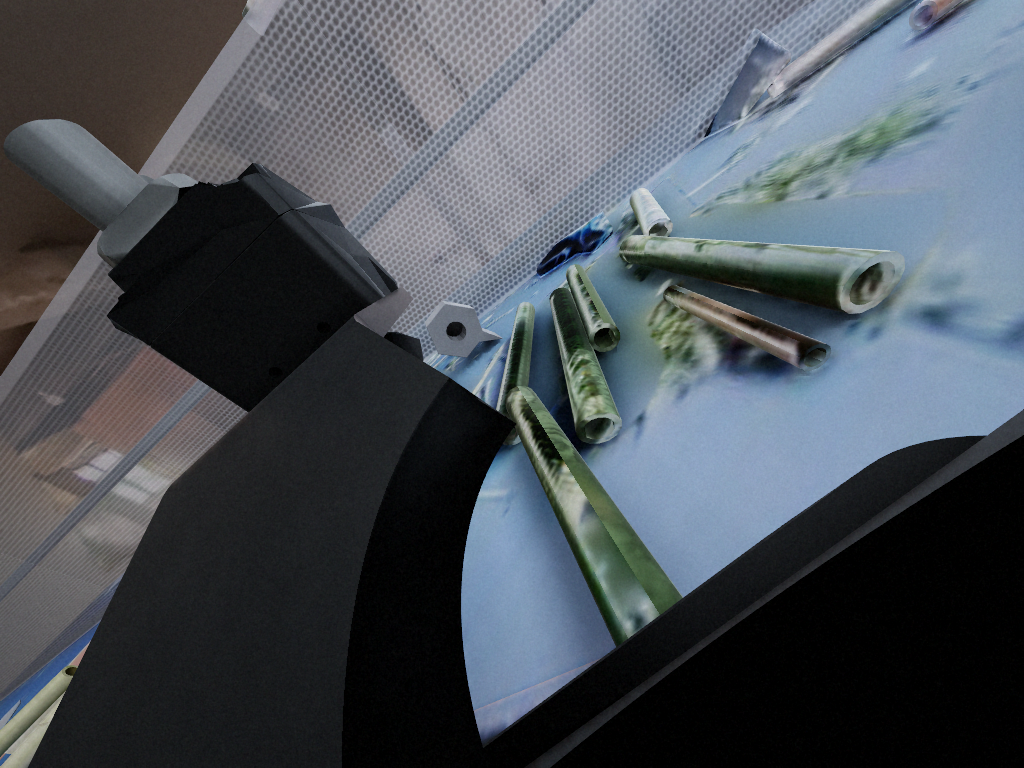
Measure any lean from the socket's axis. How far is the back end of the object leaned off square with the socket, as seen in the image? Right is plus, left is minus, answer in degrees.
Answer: -4°
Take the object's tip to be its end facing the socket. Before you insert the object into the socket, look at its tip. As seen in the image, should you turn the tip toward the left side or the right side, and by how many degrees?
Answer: The left side, 4 degrees
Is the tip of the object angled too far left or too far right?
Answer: Too far right
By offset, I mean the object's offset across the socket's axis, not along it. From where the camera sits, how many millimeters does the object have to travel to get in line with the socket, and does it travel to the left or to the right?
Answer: 18 mm, to the left
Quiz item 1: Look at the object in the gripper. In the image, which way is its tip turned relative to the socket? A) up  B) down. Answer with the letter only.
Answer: A
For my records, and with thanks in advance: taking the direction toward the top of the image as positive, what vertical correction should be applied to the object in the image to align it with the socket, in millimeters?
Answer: +15 mm
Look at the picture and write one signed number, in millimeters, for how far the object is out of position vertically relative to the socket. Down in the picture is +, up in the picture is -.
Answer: +15 mm
